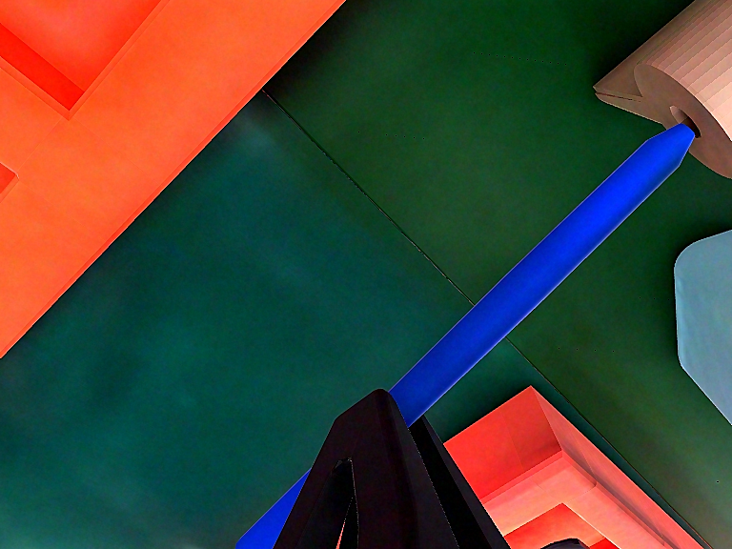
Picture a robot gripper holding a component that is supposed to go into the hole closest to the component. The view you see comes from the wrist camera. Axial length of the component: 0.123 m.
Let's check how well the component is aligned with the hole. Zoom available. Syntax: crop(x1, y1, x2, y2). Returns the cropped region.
crop(492, 60, 732, 300)
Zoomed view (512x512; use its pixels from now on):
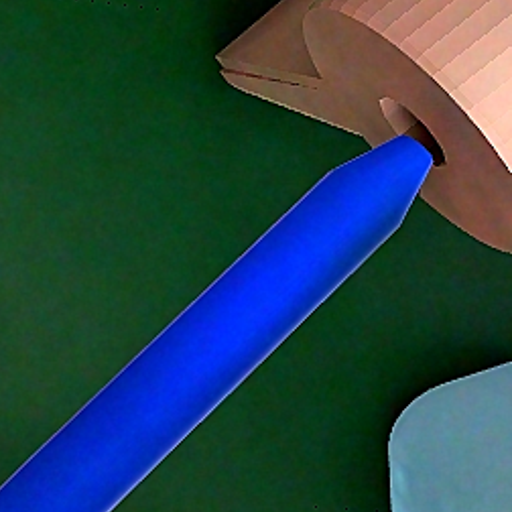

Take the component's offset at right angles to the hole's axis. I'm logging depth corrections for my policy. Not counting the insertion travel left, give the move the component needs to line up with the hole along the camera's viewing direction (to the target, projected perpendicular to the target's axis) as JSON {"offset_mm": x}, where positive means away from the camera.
{"offset_mm": 9.3}

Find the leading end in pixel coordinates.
(416, 148)

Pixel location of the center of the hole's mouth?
(412, 132)

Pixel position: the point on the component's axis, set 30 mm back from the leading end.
(122, 432)

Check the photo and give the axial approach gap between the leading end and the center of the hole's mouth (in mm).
2.9 mm

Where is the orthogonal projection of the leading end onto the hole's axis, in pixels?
(381, 156)

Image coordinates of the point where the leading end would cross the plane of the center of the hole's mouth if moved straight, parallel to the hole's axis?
(450, 121)

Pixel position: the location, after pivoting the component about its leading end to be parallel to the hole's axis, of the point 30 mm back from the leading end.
(90, 398)
